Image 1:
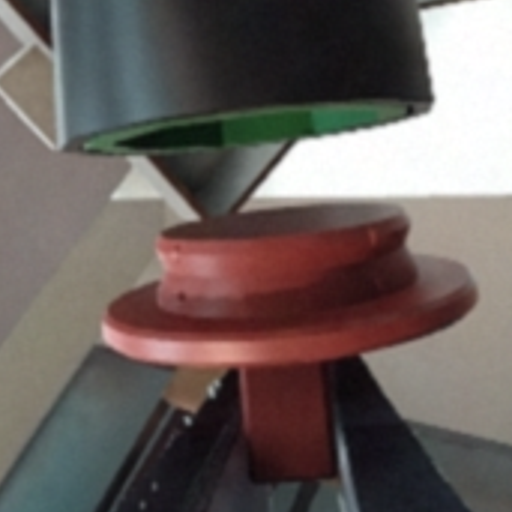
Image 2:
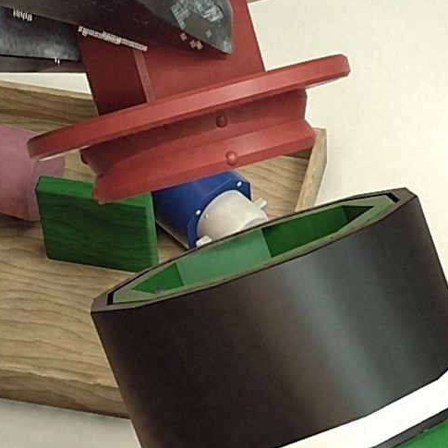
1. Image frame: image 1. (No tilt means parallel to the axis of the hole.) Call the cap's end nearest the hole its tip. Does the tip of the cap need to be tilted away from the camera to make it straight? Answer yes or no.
yes

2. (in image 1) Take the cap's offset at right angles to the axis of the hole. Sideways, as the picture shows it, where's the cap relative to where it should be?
Too far right
